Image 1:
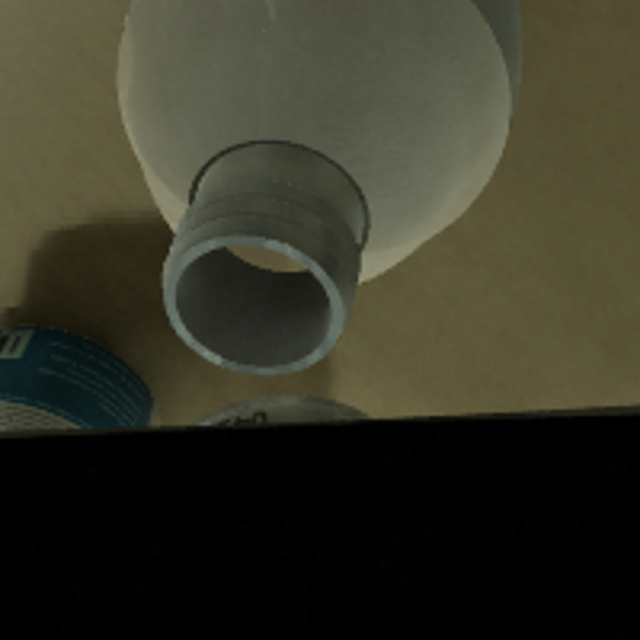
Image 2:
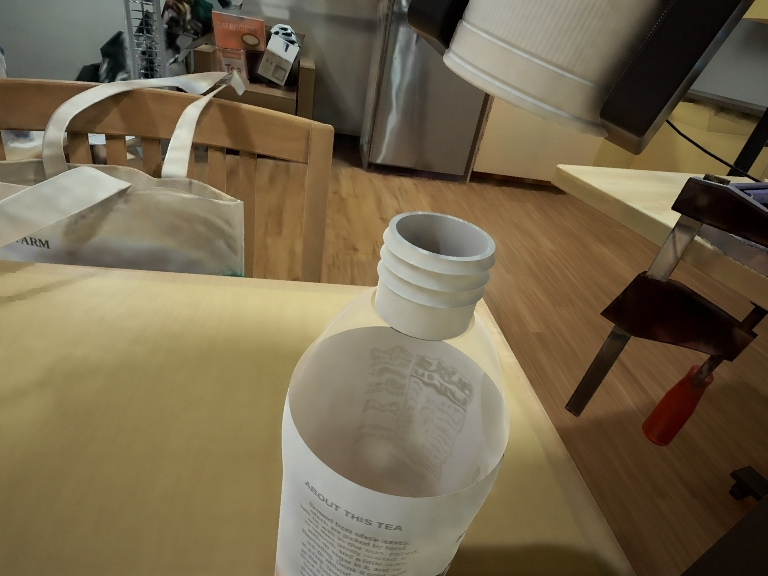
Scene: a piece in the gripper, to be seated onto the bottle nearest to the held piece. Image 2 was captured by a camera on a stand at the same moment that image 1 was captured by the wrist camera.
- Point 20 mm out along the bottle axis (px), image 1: [225, 407]
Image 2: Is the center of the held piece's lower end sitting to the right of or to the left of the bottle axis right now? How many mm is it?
8 mm right
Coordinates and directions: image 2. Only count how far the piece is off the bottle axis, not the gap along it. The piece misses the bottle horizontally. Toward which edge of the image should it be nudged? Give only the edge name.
left
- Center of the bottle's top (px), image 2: [442, 233]
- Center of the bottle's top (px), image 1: [253, 307]
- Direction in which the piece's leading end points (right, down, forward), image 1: [-0.02, -0.54, 0.84]
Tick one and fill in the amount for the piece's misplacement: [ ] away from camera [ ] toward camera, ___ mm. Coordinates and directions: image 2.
Toward camera, 5 mm
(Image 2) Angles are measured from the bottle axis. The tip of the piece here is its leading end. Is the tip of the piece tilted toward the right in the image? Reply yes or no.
no
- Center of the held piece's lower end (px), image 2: [524, 95]
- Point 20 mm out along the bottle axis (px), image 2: [464, 147]
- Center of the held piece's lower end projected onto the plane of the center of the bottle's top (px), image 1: [322, 322]
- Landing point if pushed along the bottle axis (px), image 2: [475, 252]
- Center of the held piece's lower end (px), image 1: [284, 491]
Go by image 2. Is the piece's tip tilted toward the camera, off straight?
No.
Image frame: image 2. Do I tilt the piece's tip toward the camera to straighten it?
Yes.
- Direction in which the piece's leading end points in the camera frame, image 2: [-0.33, 0.74, 0.58]
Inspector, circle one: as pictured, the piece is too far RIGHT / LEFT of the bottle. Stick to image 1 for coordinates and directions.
Right
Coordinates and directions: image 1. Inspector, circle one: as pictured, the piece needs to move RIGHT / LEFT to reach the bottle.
Left
